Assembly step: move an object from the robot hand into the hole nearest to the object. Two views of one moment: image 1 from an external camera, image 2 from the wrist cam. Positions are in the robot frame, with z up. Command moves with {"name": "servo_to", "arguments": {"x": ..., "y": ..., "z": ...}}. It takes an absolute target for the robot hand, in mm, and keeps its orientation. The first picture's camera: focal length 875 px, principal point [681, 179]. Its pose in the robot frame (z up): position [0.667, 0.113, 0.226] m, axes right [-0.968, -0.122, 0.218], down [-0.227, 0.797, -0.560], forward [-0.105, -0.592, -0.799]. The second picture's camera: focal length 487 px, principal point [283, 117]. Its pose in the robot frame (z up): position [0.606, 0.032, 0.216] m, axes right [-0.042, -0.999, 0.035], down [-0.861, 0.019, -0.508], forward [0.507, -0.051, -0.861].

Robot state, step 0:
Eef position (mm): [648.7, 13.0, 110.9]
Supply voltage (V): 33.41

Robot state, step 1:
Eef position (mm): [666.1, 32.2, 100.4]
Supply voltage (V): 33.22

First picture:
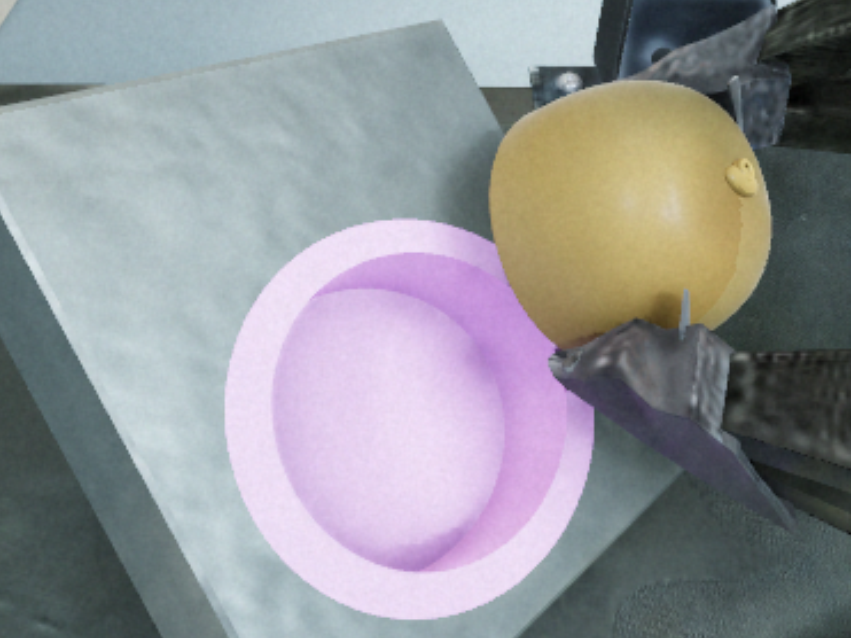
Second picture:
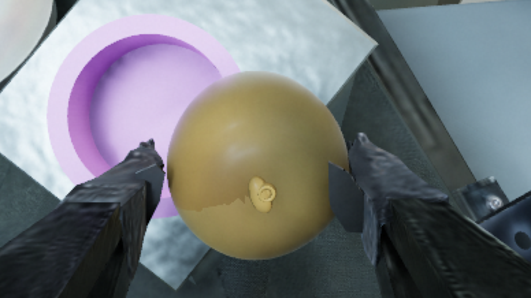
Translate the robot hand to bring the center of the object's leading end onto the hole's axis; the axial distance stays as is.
{"name": "servo_to", "arguments": {"x": 675.6, "y": 63.8, "z": 106.4}}
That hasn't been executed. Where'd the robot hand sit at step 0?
[648.7, 13.0, 110.9]
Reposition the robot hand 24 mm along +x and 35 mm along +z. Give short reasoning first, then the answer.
Now at [666.1, 32.2, 100.4]
Move by [24.0, 0.0, 35.0]
x: 666.1 + 24.0 = 690.1
y: 32.2 + 0.0 = 32.2
z: 100.4 + 35.0 = 135.4
Answer: {"name": "servo_to", "arguments": {"x": 690.1, "y": 32.2, "z": 135.4}}
